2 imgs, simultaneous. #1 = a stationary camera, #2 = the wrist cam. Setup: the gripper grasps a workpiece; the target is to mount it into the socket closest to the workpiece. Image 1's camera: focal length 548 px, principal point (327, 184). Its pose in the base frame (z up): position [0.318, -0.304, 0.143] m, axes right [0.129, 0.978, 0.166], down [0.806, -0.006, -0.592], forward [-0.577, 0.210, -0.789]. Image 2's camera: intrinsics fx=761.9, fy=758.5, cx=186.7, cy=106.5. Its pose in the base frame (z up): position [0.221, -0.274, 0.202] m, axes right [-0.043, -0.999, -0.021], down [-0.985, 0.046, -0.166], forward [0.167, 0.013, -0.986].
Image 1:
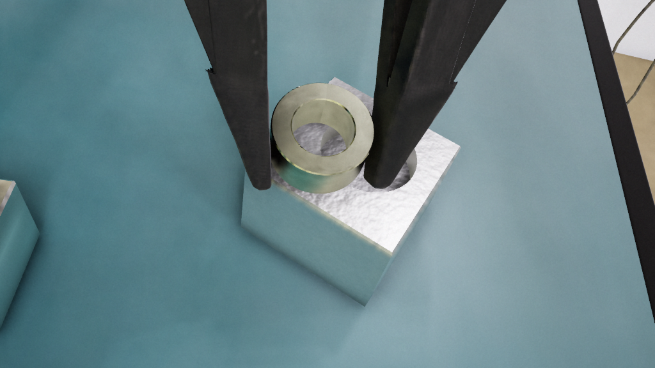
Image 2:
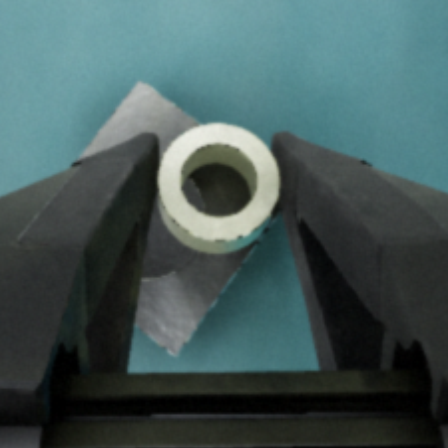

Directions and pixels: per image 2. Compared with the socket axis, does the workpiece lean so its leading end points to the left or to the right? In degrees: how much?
Left, 2°

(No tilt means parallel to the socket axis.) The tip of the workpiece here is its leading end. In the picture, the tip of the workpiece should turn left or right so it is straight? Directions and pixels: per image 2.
right
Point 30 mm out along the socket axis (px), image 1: (398, 70)
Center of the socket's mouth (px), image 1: (369, 152)
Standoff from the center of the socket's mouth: 5.7 mm

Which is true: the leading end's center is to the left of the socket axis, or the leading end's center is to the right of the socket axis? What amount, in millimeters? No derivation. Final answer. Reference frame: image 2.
Right, 15.8 mm

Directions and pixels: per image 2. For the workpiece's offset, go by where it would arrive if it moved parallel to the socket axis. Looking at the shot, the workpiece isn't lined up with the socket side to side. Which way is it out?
Right
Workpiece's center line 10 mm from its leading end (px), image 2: (218, 182)
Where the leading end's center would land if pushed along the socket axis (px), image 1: (313, 163)
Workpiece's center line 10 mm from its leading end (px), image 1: (322, 130)
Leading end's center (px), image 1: (317, 149)

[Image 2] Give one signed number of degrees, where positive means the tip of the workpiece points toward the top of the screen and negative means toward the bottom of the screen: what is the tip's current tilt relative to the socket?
-14
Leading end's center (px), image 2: (215, 196)
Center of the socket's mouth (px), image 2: (144, 218)
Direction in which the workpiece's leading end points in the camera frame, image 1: [-0.14, 0.39, 0.91]
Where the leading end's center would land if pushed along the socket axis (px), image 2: (215, 197)

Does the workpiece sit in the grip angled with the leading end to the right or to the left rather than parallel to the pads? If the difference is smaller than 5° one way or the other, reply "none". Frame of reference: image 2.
none

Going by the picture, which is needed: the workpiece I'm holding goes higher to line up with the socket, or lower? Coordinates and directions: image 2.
lower

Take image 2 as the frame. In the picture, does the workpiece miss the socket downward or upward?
It misses upward in the picture.
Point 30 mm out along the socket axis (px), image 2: (132, 214)
